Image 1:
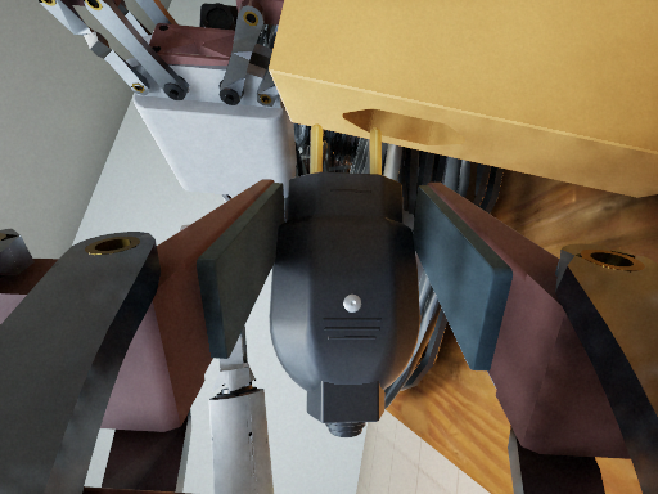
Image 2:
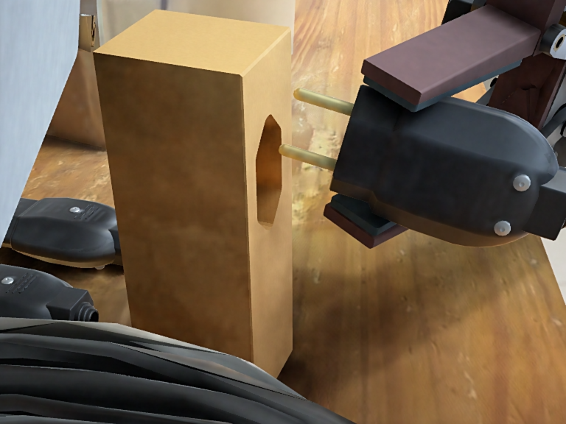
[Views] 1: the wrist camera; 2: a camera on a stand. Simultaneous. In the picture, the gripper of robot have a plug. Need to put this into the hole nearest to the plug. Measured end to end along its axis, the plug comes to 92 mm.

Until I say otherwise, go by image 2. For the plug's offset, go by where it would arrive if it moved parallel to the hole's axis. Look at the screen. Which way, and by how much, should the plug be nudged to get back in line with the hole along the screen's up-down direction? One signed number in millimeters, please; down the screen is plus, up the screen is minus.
+17.4 mm

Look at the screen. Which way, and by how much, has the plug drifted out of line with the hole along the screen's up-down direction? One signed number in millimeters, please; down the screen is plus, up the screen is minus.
-17.4 mm

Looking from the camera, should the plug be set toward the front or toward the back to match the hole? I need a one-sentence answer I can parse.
It should be set toward the back.

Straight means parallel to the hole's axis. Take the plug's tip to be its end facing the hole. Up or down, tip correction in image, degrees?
Down 7°

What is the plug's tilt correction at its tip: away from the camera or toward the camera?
The tip needs 13° away from the camera.
